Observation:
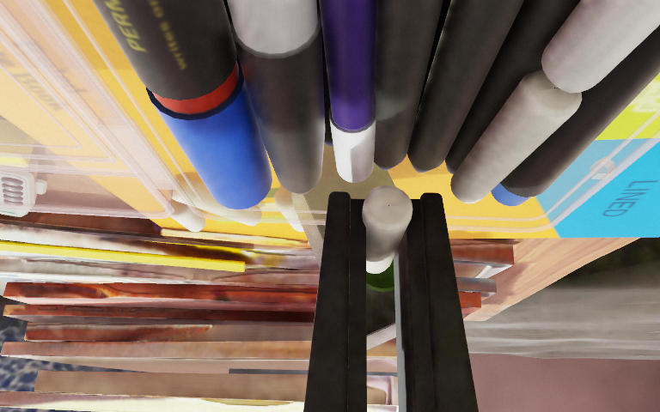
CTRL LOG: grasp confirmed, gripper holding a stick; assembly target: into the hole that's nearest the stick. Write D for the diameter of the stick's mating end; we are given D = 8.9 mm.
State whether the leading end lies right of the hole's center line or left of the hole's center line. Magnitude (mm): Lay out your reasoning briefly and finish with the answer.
Leading end at [374, 258], hole at [382, 260]
Gap along the axis ≈ 0.9 mm
Pushed straight in, it lands at [374, 259]
Its miss has a component of 8.5 px left
Scale that way ≈ 4.08 px/mm
Offset = 8.5 / 4.08 = 2.1 mm
So: 2.1 mm left
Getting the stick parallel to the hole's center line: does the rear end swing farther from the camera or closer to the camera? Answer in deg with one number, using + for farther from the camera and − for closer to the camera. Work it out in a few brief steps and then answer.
If it were straight, the stick would be seen about 16° from end-on
It's seen about 16° from end-on
Its rear end leans 16 - 16 = 0°
So: 0
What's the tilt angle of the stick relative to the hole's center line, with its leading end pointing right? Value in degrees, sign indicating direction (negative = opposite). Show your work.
Leading end at [374, 258]
30 mm back along its center line: [385, 217]
If it were straight, that would be at [386, 217]
The difference has a component of 0.3 px left
At about 5.24 px/mm, that's 0.3 / 5.24 = 0.1 mm
Its rear end leans asin(0.1 / 30) = 0° that way
So: 0
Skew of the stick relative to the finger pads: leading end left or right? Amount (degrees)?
0°
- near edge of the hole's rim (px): [374, 287]
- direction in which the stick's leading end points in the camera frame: [0.01, 0.35, 0.94]
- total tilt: 0°
